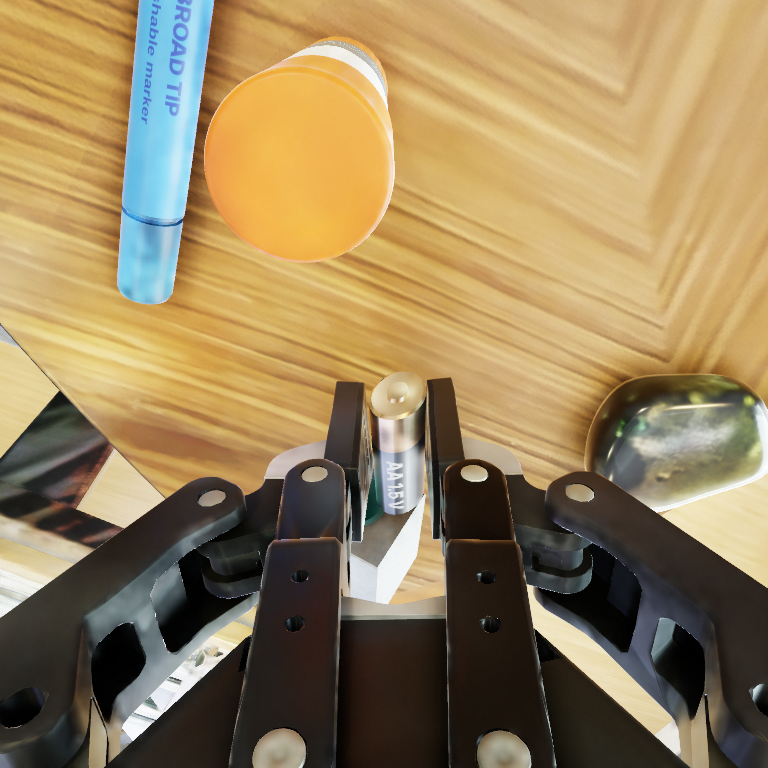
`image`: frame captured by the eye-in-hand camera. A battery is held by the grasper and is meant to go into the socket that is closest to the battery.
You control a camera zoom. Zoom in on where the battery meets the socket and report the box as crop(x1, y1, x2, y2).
crop(270, 360, 510, 600)
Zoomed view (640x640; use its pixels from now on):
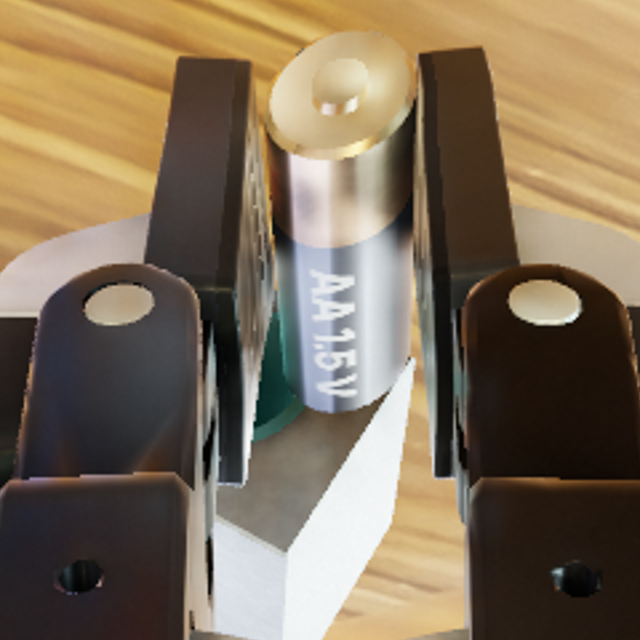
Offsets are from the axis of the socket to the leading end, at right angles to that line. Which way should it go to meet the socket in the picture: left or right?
Left
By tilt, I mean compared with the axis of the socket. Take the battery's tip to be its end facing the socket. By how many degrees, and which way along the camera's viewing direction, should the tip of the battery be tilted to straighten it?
4° toward the camera
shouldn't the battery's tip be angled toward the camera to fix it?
yes
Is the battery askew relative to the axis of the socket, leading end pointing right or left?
Right
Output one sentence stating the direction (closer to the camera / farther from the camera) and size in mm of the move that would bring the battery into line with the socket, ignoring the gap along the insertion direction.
Move it 1.3 mm closer to the camera.
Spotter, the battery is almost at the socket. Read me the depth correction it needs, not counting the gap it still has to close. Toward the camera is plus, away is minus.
+1.3 mm
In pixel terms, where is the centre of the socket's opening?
(238, 377)
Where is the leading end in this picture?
(346, 360)
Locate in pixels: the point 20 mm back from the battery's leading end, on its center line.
(343, 263)
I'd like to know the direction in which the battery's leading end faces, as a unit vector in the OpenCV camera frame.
[0.03, 0.64, 0.77]
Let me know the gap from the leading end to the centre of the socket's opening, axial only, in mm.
2.6 mm
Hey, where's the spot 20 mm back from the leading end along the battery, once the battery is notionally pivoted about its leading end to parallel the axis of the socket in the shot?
(356, 252)
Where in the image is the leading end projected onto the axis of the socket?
(238, 364)
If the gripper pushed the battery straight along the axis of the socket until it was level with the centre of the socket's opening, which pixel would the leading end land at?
(345, 373)
